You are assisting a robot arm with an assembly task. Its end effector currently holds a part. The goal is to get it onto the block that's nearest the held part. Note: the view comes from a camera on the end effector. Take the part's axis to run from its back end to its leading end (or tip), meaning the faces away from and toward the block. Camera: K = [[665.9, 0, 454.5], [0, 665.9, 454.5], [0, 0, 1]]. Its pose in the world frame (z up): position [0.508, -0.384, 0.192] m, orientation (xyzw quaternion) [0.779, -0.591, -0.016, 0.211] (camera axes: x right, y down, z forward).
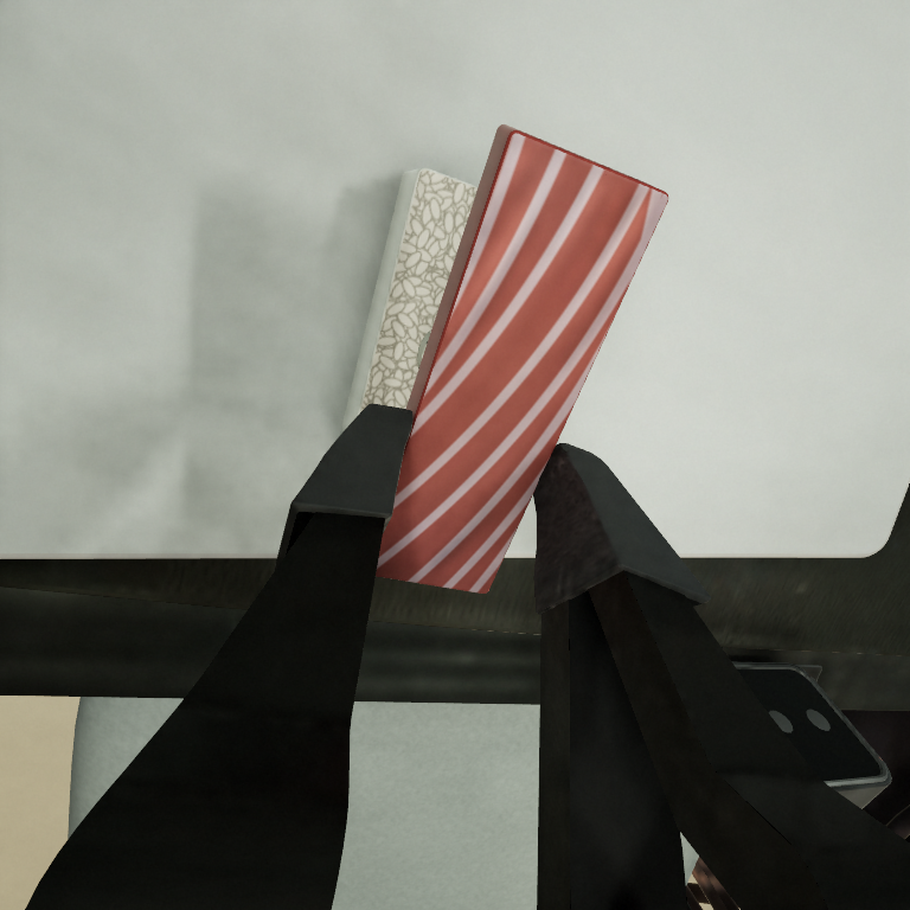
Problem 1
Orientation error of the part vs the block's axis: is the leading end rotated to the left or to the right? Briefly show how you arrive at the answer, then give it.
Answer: Leading end at x=488, y=382
10 mm back along its center line: x=498, y=408
If it were straight, that would be at x=505, y=397
The difference has a component of 5.9 px to the left
At about 6.06 px/mm, that's 5.9 / 6.06 = 1.0 mm
Its back end leans asin(1.0 / 10) = 6° that way, so its leading end points to the right
So: Right
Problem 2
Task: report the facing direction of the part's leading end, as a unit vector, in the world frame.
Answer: [0.19, -0.04, -0.98]
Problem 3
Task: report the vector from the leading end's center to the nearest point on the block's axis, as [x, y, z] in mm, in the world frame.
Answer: [-2.8, -2.8, 0.0]
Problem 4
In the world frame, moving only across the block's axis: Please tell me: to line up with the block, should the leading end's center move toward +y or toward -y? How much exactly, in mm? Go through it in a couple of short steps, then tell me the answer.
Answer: Move to the right ≈ 1.8 mm, along [0.31, -0.95, 0.00]
Move toward the bottom of the picture ≈ 3.6 mm, along [-0.95, -0.31, 0.00]
y: 1.8 × -0.95 + 3.6 × -0.31 = -2.8 mm
So: -y, 2.8 mm
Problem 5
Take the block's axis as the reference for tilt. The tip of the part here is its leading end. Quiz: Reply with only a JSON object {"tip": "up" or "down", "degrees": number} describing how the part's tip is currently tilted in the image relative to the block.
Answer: {"tip": "up", "degrees": 10}
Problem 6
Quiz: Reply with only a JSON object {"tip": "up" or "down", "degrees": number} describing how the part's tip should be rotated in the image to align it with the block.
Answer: {"tip": "down", "degrees": 10}
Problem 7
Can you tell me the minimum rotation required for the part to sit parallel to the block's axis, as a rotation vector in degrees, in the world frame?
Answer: [2, 11, 0]
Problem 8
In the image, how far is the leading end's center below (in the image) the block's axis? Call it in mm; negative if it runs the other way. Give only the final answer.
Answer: -3.6
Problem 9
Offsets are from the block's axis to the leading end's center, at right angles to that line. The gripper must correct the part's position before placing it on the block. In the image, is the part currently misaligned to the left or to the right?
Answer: To the left
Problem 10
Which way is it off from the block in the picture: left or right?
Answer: Left
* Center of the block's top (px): x=453, y=358
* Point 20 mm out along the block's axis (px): x=476, y=380
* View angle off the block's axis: 18 degrees
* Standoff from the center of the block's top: 34.6 mm
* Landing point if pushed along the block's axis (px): x=445, y=342
